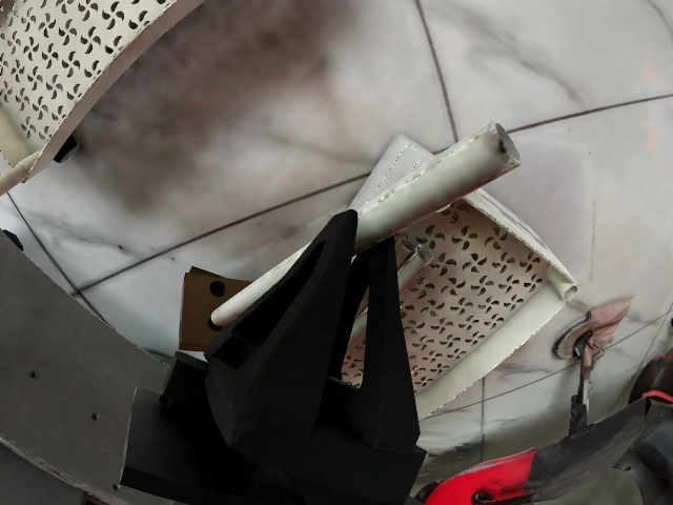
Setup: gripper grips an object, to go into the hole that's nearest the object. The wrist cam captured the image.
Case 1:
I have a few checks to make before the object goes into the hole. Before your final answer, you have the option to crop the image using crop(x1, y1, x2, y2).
crop(160, 260, 270, 370)
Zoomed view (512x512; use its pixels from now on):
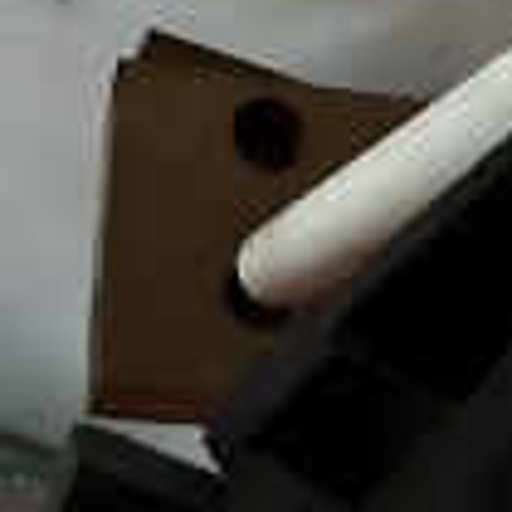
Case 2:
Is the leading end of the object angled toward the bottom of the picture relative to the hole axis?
no
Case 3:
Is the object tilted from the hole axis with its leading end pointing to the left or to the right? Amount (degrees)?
left, 7 degrees
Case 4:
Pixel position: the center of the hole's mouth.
[264, 291]
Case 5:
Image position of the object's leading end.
[275, 267]
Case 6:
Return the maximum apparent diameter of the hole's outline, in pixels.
82 px
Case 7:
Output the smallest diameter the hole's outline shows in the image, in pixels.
75 px
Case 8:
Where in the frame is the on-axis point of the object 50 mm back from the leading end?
[361, 214]
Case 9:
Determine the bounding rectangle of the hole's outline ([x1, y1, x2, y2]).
[224, 251, 303, 331]
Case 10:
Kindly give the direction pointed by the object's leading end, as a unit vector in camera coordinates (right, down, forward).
[-0.59, 0.34, 0.73]
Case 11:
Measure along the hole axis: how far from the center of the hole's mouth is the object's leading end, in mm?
Unclear at this size: roughly 4 to 36 mm. A closer look would settle it.
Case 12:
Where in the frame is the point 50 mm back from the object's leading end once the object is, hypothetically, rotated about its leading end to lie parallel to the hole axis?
[331, 177]
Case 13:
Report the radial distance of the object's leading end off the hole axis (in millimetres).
0.6 mm
